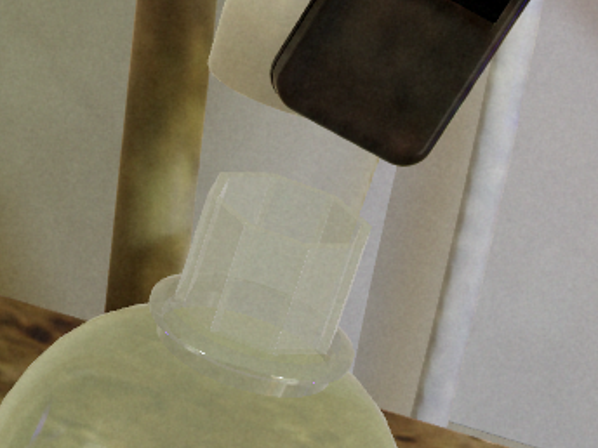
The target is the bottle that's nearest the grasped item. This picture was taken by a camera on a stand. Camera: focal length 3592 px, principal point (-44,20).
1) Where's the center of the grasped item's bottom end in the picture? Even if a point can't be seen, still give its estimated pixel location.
(313,91)
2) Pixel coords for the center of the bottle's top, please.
(290,209)
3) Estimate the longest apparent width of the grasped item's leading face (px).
219 px
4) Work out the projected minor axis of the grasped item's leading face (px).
55 px
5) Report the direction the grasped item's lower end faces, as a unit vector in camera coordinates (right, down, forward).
[-0.23, 0.94, 0.26]
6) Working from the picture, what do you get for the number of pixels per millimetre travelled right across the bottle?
7.7
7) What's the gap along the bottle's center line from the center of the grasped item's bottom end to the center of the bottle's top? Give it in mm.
18.4 mm
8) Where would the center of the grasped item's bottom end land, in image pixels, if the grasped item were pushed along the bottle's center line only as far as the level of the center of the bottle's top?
(271,218)
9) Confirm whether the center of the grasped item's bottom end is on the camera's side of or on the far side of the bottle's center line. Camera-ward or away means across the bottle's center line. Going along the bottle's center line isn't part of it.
Camera's side
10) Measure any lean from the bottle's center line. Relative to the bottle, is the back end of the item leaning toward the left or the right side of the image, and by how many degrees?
Toward the left side, 3 degrees
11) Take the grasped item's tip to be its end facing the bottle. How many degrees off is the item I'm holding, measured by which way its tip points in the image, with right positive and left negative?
3°
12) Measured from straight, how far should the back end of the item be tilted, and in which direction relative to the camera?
5°, toward the camera
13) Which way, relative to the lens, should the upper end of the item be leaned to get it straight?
Toward the lens
